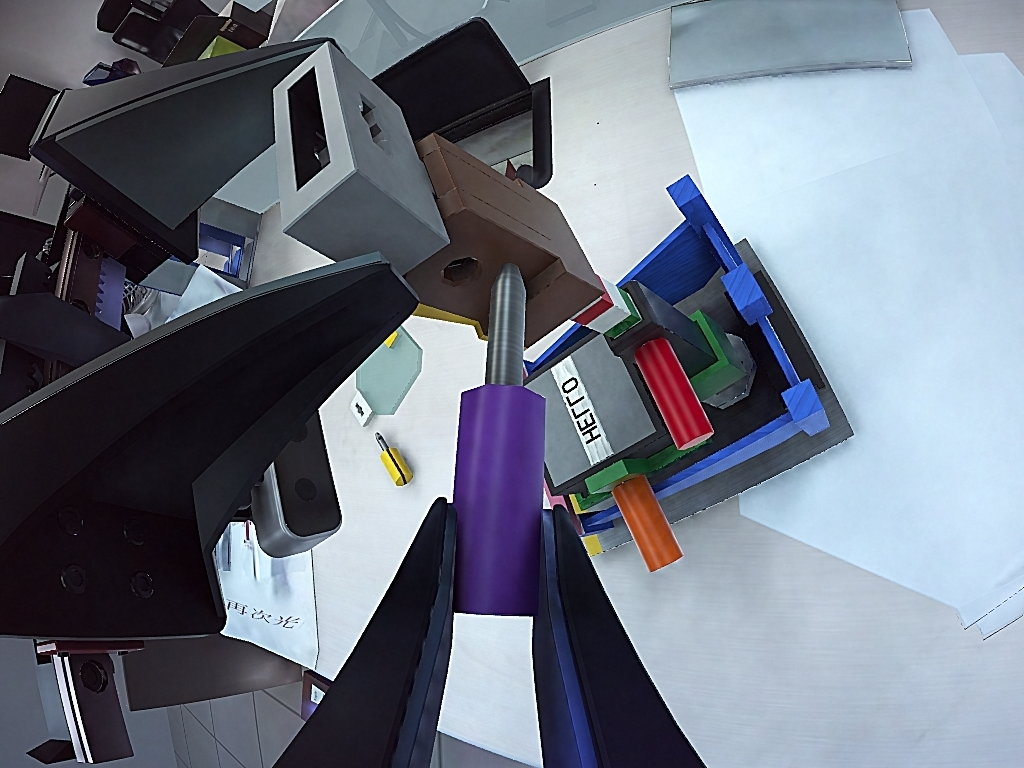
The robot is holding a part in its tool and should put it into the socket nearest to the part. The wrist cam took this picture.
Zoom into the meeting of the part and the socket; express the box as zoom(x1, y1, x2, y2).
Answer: zoom(410, 180, 640, 410)
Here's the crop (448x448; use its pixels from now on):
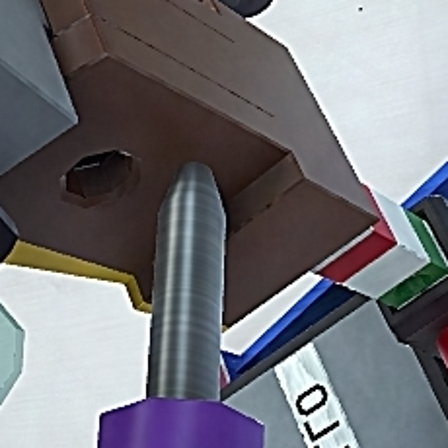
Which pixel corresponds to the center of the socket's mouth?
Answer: (100, 179)
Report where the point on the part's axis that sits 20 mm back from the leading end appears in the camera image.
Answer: (185, 335)
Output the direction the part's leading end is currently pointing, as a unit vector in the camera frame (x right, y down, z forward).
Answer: [0.04, -0.91, 0.41]
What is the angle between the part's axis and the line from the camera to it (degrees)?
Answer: 53
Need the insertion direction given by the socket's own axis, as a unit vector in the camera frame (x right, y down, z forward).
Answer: [-0.33, -0.86, 0.39]
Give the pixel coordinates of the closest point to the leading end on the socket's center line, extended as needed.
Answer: (106, 195)
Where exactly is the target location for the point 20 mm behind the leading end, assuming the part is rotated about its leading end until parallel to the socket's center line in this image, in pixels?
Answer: (261, 324)
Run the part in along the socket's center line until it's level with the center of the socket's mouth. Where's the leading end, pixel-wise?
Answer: (187, 155)
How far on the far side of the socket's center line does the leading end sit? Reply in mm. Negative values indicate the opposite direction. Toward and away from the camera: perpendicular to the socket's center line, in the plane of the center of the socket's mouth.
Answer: 2.0
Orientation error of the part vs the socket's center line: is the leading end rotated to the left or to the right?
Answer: right
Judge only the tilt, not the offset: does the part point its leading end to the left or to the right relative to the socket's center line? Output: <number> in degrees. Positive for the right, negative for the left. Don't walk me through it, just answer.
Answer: 21
